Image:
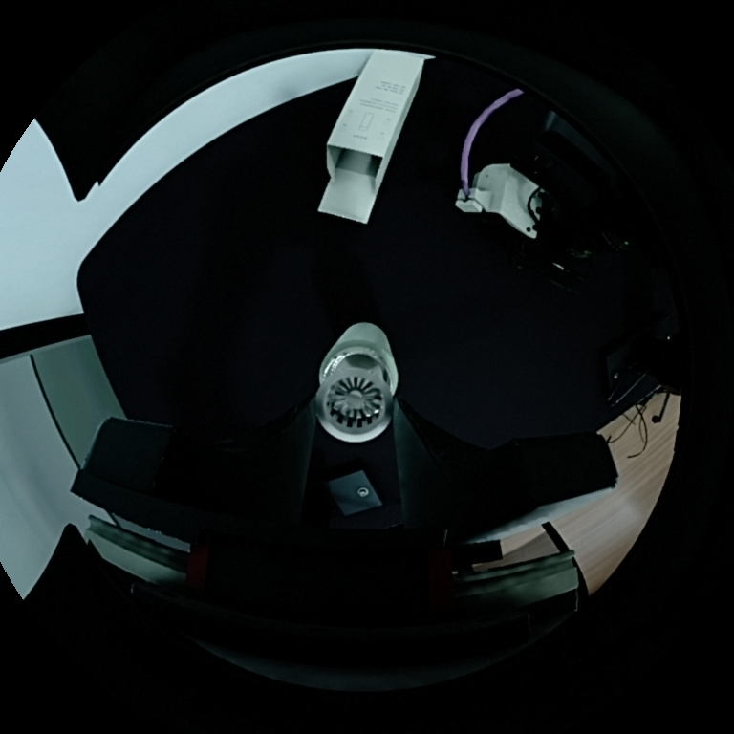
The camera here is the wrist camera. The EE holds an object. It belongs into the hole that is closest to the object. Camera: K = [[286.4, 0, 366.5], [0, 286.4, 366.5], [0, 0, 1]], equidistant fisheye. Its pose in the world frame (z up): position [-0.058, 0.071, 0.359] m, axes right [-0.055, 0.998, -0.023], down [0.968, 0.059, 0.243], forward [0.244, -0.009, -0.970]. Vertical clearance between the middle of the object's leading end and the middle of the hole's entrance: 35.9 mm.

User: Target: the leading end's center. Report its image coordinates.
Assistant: (355, 396)

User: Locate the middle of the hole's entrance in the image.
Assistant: (356, 385)

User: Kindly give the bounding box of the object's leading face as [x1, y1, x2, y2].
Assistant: [329, 371, 381, 420]

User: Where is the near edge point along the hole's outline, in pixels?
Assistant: (362, 352)

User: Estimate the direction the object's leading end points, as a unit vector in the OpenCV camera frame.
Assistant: [0.00, -0.23, 0.97]

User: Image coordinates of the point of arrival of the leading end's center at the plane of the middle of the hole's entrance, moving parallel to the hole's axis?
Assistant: (358, 379)

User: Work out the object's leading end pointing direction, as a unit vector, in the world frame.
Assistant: [0.02, -0.02, -1.00]

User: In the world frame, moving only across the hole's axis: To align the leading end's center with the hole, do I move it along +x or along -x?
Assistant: +x

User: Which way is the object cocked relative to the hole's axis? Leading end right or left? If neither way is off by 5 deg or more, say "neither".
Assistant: neither

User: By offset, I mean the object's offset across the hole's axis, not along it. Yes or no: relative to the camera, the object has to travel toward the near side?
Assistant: No

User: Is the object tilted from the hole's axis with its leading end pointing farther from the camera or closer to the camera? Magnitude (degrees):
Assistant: Farther, 1.0 deg

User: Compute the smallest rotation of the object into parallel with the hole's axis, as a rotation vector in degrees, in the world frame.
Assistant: [1, 1, 0]

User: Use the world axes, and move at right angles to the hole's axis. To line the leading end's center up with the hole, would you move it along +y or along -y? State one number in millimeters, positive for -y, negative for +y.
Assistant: 1.0

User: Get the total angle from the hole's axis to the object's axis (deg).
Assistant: 1.5 deg
